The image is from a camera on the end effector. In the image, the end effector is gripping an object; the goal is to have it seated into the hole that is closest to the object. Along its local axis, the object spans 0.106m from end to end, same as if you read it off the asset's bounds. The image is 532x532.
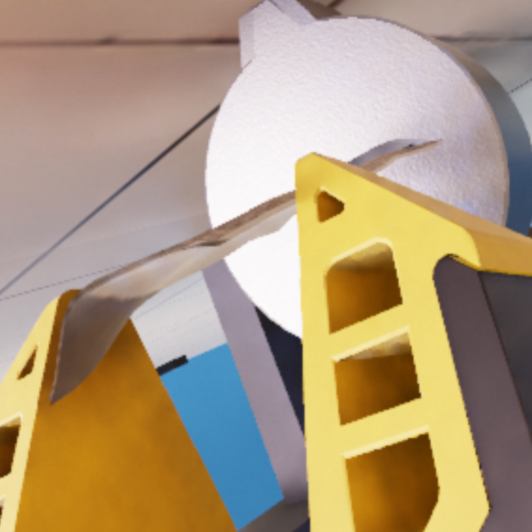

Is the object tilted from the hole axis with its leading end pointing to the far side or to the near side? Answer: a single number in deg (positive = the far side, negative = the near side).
3

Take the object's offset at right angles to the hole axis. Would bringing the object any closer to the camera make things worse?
Yes

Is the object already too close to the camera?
Yes

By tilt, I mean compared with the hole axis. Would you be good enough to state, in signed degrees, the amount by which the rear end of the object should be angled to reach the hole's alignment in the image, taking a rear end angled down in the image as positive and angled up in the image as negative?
-8°

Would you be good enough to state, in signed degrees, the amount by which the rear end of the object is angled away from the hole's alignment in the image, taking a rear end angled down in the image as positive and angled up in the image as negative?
+8°

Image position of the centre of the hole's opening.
(338, 178)

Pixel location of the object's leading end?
(354, 180)

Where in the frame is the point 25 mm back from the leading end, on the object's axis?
(319, 198)

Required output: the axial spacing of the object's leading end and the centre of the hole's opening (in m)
0.0086

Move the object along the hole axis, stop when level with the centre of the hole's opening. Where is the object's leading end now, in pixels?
(367, 179)
